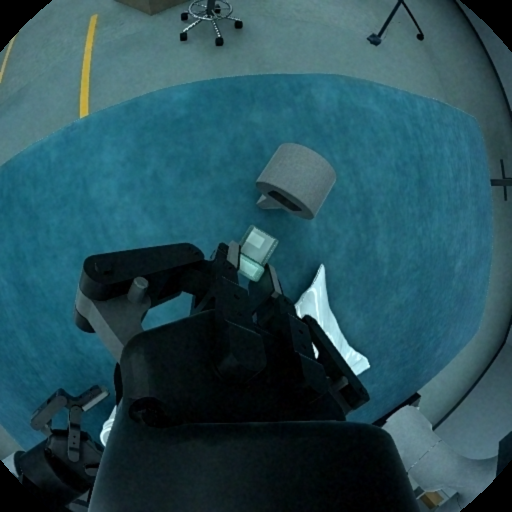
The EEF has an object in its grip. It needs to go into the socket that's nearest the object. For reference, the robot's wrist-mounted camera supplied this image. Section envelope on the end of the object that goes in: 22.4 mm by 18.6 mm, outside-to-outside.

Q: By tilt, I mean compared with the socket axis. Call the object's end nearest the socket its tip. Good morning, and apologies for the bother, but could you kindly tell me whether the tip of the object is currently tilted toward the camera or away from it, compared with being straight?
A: Away
